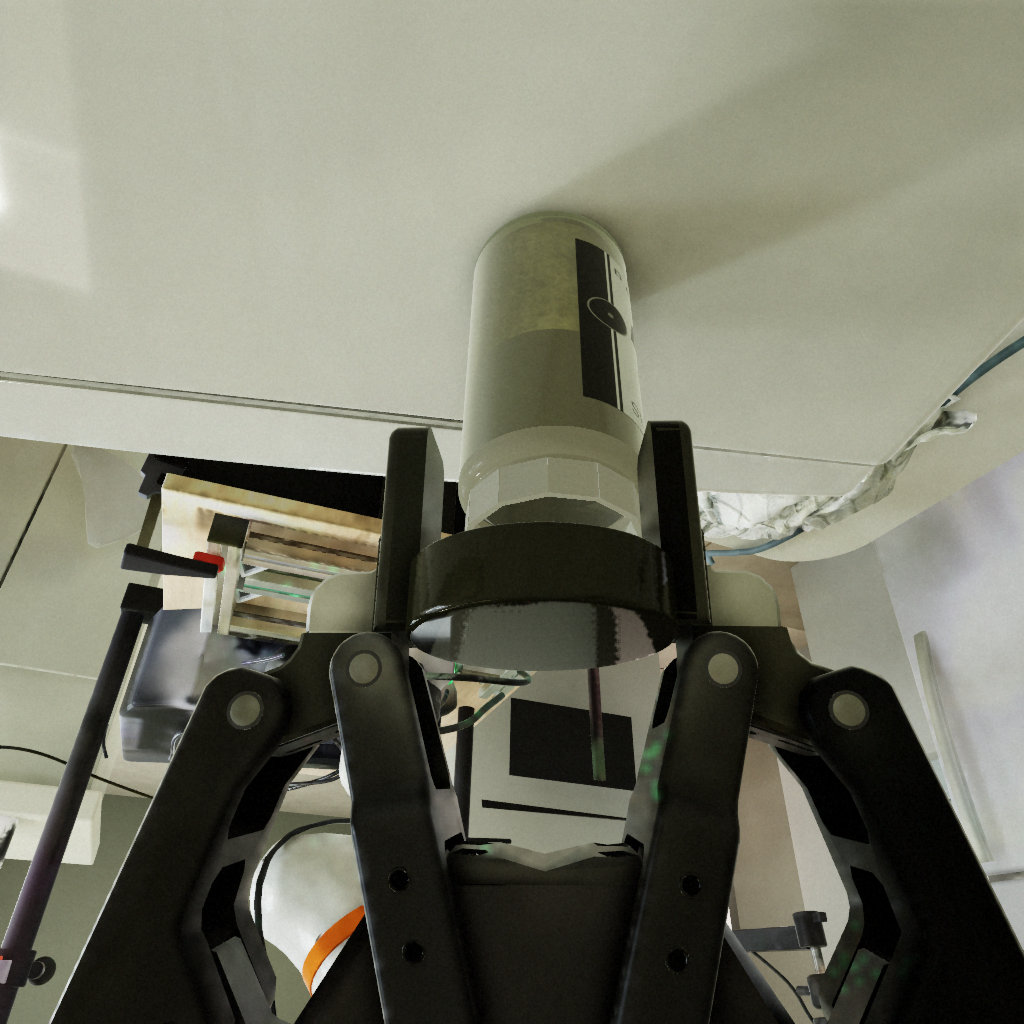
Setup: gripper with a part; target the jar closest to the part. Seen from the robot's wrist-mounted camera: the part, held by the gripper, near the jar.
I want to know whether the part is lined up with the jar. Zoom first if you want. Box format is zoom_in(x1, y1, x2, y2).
zoom_in(190, 270, 750, 830)
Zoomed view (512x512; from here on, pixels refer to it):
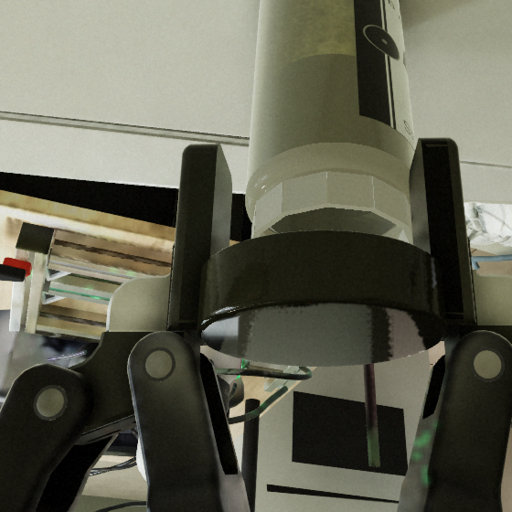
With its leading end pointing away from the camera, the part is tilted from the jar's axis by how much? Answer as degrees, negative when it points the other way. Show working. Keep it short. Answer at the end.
Leading end at (320, 278)
10 mm back along its center line: (321, 330)
If it were straight, that would be at (320, 327)
The difference has a component of 3.6 px away from the camera
At about 2.36 px/mm, that's 3.6 / 2.36 = 1.5 mm
Its back end leans asin(1.5 / 10) = 9° that way, so its leading end points towards the camera
Final answer: -9
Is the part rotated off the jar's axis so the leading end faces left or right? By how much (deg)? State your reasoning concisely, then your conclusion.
Leading end at (320, 278)
10 mm back along its center line: (321, 330)
If it were straight, that would be at (320, 327)
The difference has a component of 0.3 px right
At about 5.54 px/mm, that's 0.3 / 5.54 = 0.1 mm
Its back end leans asin(0.1 / 10) = 1° that way, so its leading end points left
Final answer: 1° left
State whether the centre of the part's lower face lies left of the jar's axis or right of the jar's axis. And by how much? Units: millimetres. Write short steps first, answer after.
Leading end at (320, 278), jar at (333, 252)
Gap along the axis ≈ 19.1 mm
Pushed straight on, it lands at (320, 196)
Its miss has a component of 12.3 px left
Scale that way ≈ 4.6 px/mm
Offset = 12.3 / 4.6 = 2.7 mm
Final answer: 2.7 mm left
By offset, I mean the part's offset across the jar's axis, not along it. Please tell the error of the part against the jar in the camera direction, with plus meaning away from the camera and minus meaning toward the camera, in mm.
-21.8 mm
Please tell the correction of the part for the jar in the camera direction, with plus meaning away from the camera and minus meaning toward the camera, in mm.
+21.8 mm
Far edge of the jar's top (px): (332, 291)
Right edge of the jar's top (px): (417, 251)
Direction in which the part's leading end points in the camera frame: [0.00, -0.90, 0.43]
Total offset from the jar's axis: 21.9 mm
